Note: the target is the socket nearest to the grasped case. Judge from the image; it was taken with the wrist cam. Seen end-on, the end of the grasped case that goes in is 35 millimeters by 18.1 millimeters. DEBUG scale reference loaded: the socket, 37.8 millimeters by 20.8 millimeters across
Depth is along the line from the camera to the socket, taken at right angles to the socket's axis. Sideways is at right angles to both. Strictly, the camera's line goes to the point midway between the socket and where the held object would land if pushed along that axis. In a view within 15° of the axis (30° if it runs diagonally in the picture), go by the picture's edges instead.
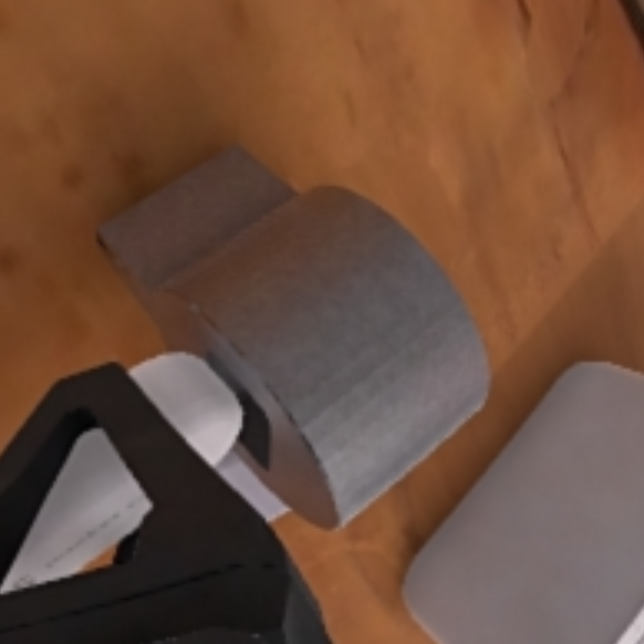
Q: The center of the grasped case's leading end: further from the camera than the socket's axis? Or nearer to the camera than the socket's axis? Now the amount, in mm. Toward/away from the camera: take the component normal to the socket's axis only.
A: Hard to tell from this view: probably between 11.0 mm nearer and 4.0 mm further. I'd look again from closer, or from another side.
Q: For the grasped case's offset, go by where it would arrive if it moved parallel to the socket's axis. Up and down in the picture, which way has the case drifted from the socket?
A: Up
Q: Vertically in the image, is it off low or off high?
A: High
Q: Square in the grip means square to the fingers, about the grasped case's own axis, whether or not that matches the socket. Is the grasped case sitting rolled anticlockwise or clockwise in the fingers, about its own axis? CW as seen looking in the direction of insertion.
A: Clockwise
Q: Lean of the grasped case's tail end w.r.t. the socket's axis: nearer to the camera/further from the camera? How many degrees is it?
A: 1° nearer
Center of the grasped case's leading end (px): (223, 386)
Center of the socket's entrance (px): (239, 414)
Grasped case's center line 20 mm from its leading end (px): (148, 442)
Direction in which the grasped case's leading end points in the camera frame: [0.74, -0.49, 0.46]
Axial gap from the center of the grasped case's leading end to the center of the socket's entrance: 0.1 mm
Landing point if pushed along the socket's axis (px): (224, 386)
